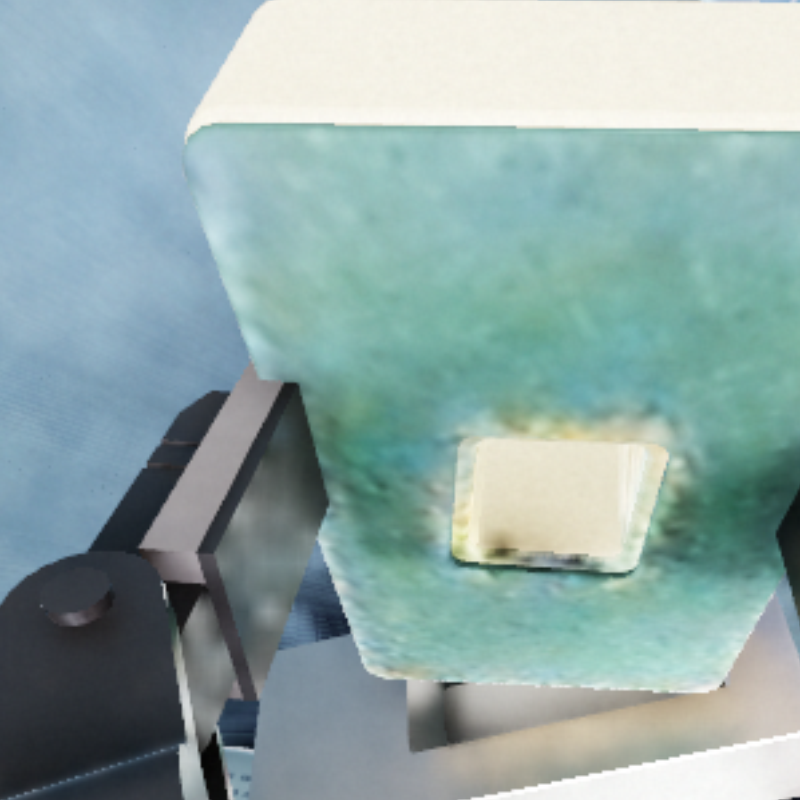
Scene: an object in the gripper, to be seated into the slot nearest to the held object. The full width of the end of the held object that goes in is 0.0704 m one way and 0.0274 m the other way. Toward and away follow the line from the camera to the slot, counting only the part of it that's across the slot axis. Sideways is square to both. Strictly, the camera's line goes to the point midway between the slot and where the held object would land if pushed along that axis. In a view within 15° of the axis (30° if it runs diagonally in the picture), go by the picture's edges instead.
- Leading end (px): [543, 627]
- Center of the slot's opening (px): [559, 661]
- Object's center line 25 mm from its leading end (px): [549, 559]
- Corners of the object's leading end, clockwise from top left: [393, 563], [696, 579], [707, 696], [372, 679]
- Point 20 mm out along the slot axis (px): [537, 617]
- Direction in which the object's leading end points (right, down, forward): [-0.05, 0.58, 0.81]
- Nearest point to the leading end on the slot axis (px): [543, 629]
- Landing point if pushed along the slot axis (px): [559, 659]
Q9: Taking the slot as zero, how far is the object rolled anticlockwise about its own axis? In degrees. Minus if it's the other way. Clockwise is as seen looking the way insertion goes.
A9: -9
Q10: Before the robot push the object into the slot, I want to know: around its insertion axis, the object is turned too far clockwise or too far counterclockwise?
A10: Too far clockwise
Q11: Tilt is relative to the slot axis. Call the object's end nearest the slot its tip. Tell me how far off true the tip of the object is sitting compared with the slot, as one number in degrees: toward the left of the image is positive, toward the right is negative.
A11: 14°
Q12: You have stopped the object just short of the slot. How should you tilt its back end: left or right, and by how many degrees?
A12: Left, 14°
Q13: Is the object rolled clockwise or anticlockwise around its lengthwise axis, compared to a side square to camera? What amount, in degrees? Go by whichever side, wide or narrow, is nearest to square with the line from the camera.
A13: 2° anticlockwise
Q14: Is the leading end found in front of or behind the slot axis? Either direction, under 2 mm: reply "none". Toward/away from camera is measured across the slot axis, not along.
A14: none
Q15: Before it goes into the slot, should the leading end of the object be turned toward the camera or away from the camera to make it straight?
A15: toward
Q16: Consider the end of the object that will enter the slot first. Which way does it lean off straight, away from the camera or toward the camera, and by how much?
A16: Away from the camera, 7°
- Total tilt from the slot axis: 16°
